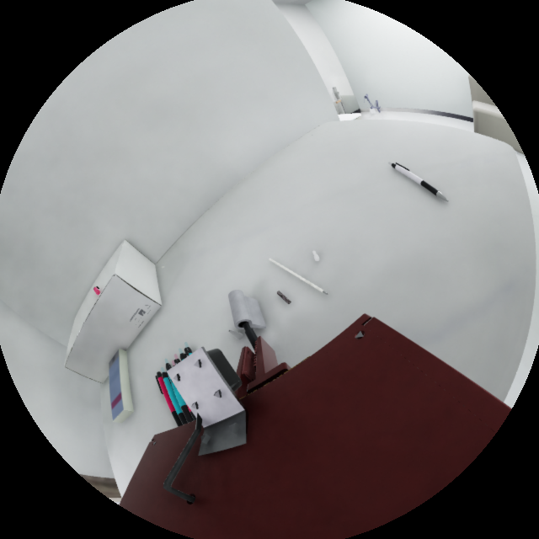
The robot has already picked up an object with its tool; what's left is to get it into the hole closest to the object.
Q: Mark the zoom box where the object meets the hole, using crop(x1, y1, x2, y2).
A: crop(190, 280, 290, 380)
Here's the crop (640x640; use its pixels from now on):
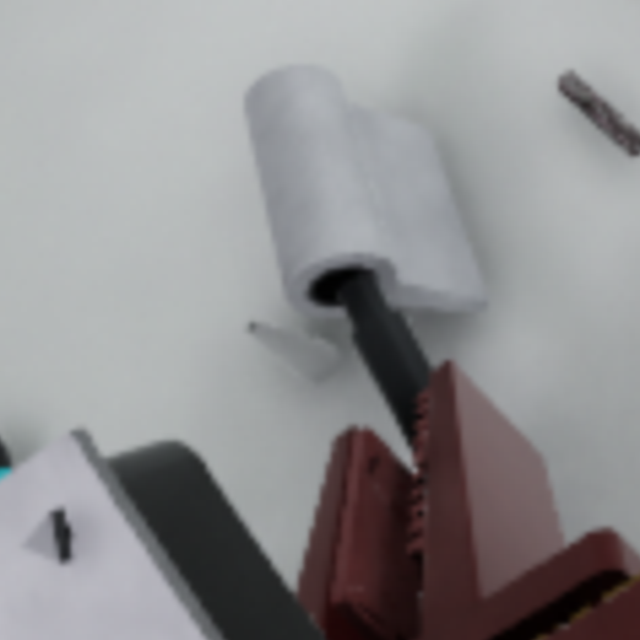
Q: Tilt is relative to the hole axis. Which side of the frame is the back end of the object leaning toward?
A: Right
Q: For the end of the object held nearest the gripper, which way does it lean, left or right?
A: right
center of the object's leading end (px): (356, 289)
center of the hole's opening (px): (342, 286)
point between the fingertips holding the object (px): (439, 452)
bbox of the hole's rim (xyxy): [311, 268, 373, 304]
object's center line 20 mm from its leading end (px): (408, 383)
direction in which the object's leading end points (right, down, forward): [-0.47, -0.57, 0.67]
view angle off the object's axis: 57.5 degrees
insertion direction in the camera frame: [-0.30, -0.63, 0.72]
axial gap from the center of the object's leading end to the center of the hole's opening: 1.3 mm
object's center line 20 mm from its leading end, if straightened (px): (386, 391)
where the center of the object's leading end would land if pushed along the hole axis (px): (355, 282)
